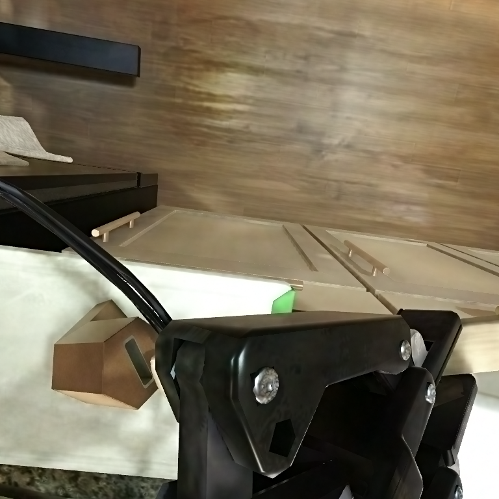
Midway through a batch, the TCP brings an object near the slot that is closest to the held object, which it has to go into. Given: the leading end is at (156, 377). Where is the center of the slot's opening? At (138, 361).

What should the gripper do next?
Tilt the object's rear end 6 degrees toward the bottom of the picture and 8 degrees nearer to the camera, pivoting on its leading end. Roll it 4 degrees anticlockwise, as seen from its rear end. Shift the object 8.0 mm toward the top of the picture and 4.1 mm nearer to the camera. Then guide it straight in.

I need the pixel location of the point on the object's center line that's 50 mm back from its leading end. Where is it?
(235, 369)

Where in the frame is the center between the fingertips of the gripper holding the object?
(439, 347)

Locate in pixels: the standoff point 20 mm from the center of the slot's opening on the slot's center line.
(162, 362)

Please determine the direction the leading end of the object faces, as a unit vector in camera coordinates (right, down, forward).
[-0.90, 0.23, 0.38]

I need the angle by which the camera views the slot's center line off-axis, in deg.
38 degrees

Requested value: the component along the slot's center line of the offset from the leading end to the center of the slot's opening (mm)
12.2 mm

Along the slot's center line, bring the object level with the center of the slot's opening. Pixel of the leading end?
(142, 376)
